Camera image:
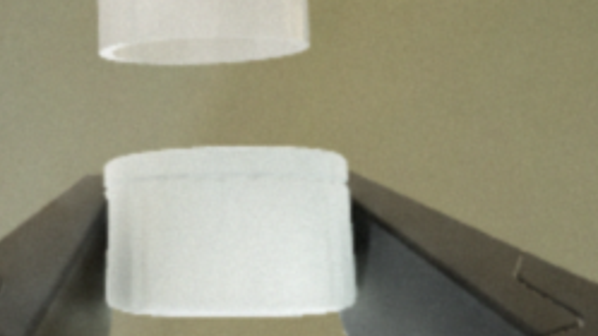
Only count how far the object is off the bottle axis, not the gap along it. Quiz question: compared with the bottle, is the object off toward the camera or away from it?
Away from it
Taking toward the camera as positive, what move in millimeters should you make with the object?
14 mm
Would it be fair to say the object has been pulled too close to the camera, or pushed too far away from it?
pushed
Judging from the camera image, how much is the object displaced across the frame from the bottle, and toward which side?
2 mm toward the right
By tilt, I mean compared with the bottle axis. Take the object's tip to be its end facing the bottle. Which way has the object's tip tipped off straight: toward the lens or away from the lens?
Away from the lens, by 8°.
